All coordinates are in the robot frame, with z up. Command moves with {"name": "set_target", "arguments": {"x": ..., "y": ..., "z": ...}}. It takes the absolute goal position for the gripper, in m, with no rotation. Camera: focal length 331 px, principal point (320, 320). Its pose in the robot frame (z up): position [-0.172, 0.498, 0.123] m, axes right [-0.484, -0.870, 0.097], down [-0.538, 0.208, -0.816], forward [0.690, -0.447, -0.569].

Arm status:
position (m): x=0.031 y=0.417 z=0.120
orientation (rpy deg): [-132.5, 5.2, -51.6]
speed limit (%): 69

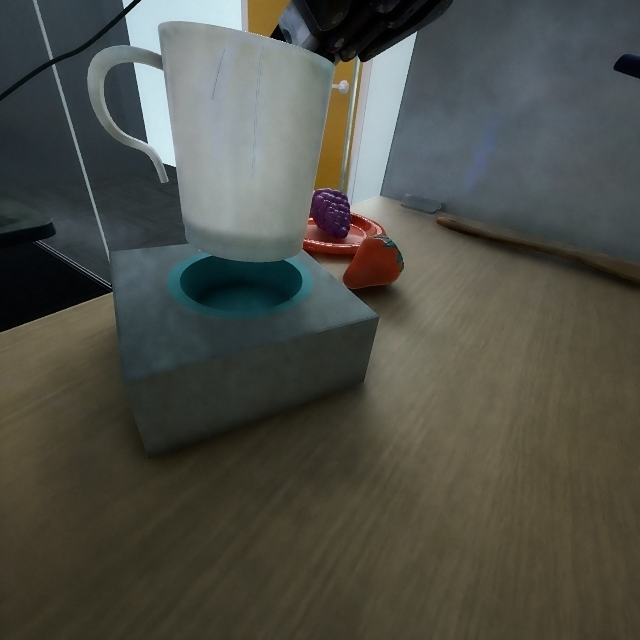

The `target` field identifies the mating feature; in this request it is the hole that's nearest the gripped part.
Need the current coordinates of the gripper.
x=0.031 y=0.417 z=0.120
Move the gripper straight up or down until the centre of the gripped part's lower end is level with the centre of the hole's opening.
{"name": "set_target", "arguments": {"x": 0.031, "y": 0.417, "z": 0.101}}
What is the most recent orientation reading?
[-132.5, 5.2, -51.6]
